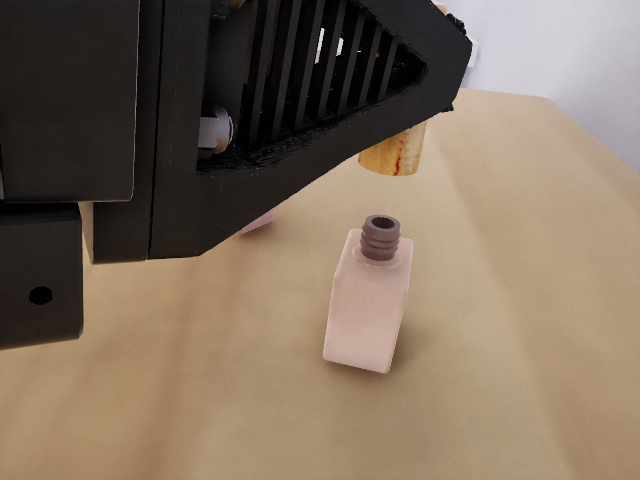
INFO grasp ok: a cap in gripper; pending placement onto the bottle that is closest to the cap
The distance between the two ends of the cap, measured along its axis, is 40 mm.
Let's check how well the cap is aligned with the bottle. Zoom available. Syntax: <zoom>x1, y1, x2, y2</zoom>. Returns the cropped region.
<zoom>310, 100, 450, 240</zoom>
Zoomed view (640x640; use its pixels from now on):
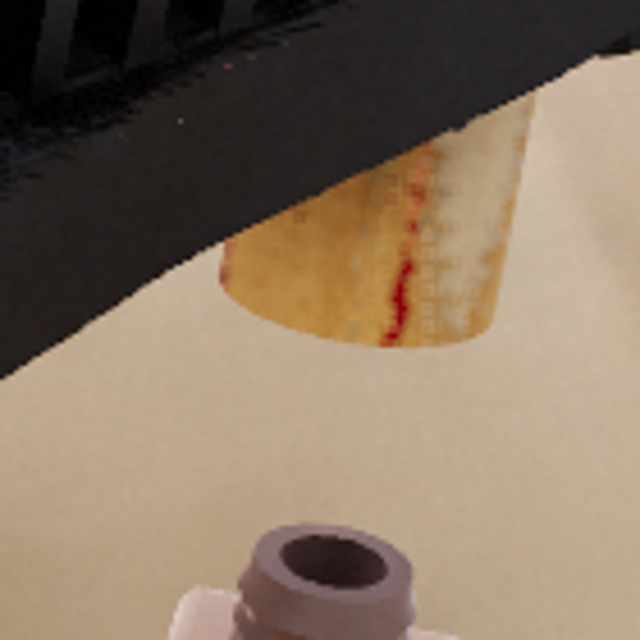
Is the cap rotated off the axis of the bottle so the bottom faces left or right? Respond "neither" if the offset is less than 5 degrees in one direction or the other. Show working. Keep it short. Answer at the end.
Bottom at [356, 292]
10 mm back along its center line: [386, 124]
If it were straight, that would be at [386, 125]
The difference has a component of 0.6 px left
At about 18.08 px/mm, that's 0.6 / 18.08 = 0.0 mm
Its rear end leans asin(0.0 / 10) = 0° that way
So: neither
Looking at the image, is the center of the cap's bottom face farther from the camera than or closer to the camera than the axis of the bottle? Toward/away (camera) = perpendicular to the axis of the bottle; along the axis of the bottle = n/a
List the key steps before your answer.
Bottom at [356, 292], bottle at [333, 561]
Gap along the axis ≈ 18.2 mm
Pushed straight on, it lands at [306, 566]
Its miss has a component of 9.5 px closer to the camera
Scale that way ≈ 7.56 px/mm
Offset = 9.5 / 7.56 = 1.3 mm
So: closer
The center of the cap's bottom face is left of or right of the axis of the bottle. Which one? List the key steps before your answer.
Bottom at [356, 292], bottle at [333, 561]
Gap along the axis ≈ 18.2 mm
Pushed straight on, it lands at [306, 566]
Its miss has a component of 26.0 px left
Scale that way ≈ 16.28 px/mm
Offset = 26.0 / 16.28 = 1.6 mm
So: left
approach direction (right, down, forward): [-0.10, 0.85, 0.51]
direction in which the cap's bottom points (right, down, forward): [-0.10, 0.86, 0.49]
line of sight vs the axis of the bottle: 62 degrees
